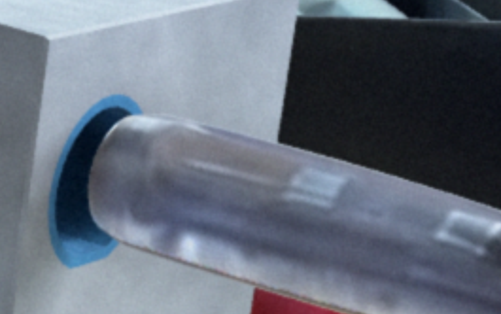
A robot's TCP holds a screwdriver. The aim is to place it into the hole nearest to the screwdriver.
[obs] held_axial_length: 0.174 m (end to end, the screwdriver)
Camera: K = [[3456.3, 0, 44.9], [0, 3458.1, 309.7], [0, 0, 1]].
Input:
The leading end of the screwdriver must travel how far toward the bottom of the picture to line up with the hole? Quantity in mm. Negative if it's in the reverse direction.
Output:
1.9
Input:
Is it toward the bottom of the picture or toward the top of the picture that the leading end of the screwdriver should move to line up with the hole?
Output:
down
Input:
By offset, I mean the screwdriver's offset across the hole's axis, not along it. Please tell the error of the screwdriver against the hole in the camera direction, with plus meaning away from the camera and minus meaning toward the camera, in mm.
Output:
-3.8 mm
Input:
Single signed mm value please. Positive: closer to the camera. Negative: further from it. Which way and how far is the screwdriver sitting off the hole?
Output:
3.8
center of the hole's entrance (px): (99,182)
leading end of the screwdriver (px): (112,170)
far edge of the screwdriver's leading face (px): (141,179)
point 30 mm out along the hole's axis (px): (306,246)
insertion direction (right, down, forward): [-0.82, -0.27, 0.50]
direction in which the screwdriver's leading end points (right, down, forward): [-0.81, -0.26, 0.52]
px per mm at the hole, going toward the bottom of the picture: 8.0
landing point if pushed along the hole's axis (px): (89,163)
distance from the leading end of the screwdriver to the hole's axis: 4.3 mm
